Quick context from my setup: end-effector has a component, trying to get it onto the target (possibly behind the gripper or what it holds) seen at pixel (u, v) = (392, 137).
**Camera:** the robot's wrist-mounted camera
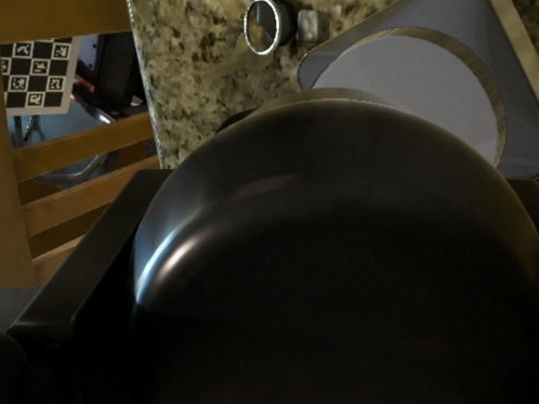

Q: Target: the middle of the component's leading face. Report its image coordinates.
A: x=331, y=215
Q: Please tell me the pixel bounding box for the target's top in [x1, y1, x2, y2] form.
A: [300, 35, 498, 229]
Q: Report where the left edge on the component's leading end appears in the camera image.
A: x=202, y=211
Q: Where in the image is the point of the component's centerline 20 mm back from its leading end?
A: x=331, y=273
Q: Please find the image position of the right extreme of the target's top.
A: x=499, y=149
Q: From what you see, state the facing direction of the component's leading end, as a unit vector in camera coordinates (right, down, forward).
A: [0.06, -0.28, 0.96]
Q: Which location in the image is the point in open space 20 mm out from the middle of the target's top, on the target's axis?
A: x=364, y=166
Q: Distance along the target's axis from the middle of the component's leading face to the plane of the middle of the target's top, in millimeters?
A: 22.5 mm
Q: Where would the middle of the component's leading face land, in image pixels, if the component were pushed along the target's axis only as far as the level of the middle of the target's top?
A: x=367, y=175
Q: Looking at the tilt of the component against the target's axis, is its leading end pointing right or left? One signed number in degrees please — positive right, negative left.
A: -20
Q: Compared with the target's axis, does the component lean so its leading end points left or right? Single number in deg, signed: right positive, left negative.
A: -20
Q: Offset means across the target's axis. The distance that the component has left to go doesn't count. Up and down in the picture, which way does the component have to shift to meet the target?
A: Up
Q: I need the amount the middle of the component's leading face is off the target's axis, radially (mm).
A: 10.7
